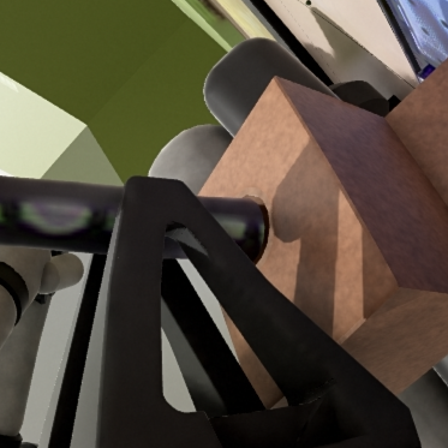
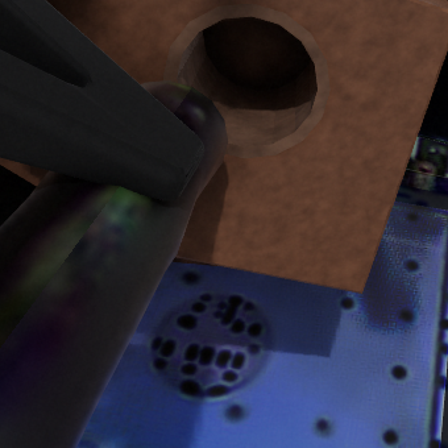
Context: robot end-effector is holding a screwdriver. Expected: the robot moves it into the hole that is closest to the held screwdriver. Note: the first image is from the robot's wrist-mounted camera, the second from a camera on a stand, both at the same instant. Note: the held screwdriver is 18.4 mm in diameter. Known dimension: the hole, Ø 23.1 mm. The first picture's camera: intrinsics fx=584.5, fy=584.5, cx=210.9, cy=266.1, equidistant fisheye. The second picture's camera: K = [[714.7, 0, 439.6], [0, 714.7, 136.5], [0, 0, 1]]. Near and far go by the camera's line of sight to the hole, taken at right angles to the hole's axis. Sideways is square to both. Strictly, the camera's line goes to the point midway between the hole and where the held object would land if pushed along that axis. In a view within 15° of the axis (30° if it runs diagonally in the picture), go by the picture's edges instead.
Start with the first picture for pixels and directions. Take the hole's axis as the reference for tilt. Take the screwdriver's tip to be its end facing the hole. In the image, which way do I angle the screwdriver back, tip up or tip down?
Tip down
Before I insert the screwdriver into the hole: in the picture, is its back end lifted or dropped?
Dropped
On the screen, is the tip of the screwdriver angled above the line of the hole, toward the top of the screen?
Yes
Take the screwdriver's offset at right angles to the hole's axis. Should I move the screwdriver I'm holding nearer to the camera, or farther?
I should move it farther.
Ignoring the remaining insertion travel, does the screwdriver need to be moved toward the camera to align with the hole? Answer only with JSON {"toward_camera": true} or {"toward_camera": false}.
{"toward_camera": false}
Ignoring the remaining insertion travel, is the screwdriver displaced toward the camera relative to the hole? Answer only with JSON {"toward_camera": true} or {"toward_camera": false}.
{"toward_camera": true}
